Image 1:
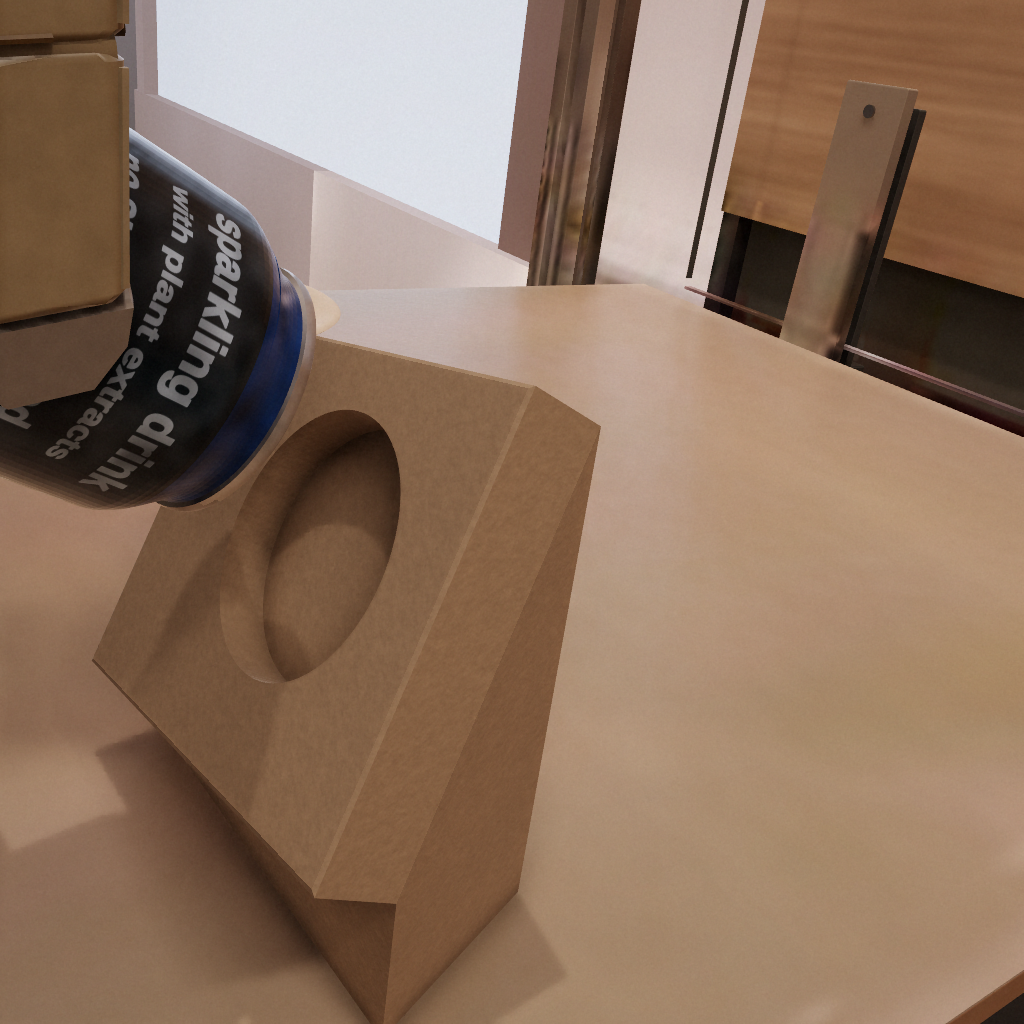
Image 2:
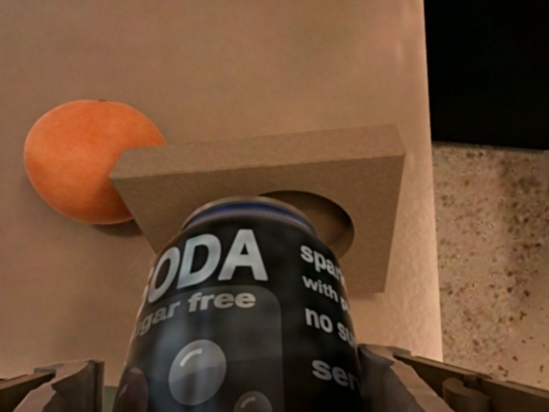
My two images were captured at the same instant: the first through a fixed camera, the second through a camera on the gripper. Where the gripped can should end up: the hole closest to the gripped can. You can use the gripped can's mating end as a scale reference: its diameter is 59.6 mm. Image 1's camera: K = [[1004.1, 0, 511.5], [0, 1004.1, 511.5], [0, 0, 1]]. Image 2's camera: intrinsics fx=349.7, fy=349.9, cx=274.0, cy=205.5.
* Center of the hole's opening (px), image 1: [303, 541]
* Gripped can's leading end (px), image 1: [227, 389]
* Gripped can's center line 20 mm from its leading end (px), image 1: [143, 345]
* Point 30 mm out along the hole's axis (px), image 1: [177, 495]
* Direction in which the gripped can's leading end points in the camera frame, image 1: [0.60, 0.33, 0.73]
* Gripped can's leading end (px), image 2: [249, 247]
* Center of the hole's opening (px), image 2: [289, 237]
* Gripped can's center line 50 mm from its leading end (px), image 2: [244, 383]
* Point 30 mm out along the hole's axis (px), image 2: [288, 292]
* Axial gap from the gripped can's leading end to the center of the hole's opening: 23.6 mm
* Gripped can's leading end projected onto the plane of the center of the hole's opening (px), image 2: [255, 204]
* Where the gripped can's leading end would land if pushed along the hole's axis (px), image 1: [317, 431]
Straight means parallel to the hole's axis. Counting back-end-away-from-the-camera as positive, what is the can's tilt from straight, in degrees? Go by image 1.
-4 degrees
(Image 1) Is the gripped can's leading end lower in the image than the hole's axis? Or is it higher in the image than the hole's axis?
Higher
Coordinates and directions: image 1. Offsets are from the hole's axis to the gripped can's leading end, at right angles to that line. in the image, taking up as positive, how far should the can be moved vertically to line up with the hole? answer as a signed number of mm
-23.3 mm
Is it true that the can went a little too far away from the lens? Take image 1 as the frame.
Yes
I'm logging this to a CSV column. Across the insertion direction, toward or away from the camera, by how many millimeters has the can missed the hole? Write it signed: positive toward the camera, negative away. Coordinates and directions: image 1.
-12.2
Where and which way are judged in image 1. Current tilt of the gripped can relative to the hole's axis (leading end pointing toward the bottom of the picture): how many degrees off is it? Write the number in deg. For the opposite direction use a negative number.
2
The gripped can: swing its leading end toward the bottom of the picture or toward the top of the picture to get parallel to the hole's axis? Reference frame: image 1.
Up
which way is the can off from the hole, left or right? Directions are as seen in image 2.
left
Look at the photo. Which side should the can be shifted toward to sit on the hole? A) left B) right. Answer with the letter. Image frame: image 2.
B
